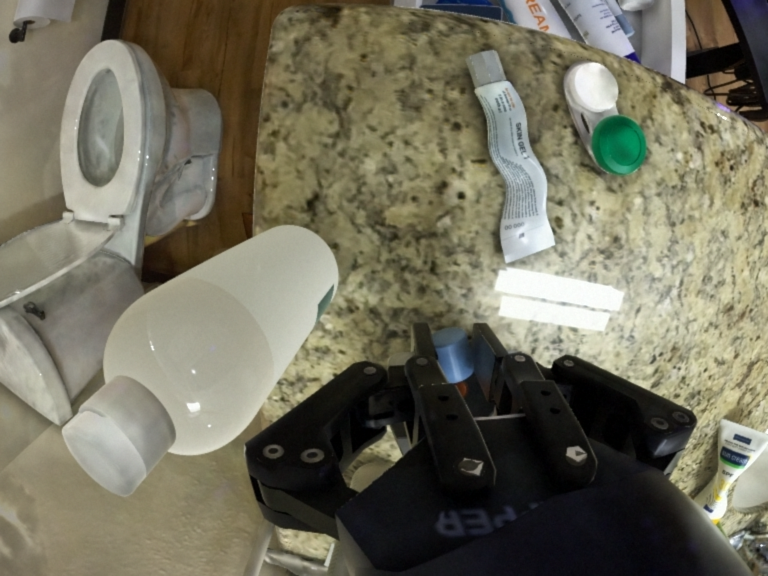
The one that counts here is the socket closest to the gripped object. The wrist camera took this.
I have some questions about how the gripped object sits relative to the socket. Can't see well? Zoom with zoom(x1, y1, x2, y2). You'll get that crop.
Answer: zoom(390, 300, 520, 430)
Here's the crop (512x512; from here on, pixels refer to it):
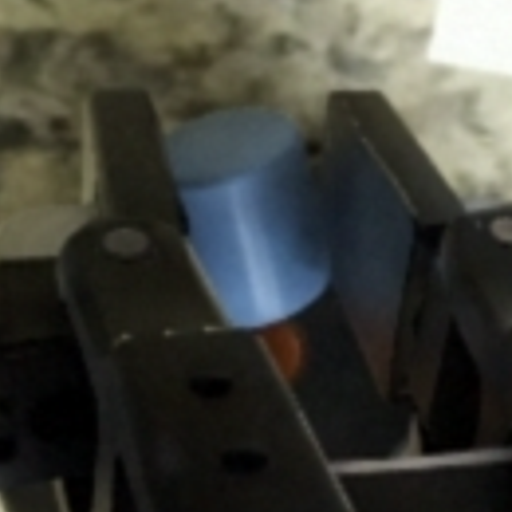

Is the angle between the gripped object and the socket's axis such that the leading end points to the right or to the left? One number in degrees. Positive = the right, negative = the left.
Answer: +0.3

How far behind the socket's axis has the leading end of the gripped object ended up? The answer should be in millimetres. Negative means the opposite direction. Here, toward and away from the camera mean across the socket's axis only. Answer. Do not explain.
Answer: +2.6

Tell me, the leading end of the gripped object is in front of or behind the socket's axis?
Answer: Behind

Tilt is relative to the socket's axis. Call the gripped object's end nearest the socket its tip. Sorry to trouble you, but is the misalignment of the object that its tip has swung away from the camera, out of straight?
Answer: No

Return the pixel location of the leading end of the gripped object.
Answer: (253, 282)

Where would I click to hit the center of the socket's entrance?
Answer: (215, 365)

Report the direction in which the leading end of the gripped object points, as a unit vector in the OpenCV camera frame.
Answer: [0.29, 0.92, 0.24]

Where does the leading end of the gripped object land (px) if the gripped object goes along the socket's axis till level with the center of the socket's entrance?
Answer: (267, 339)

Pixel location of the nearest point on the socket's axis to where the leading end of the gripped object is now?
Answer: (199, 309)
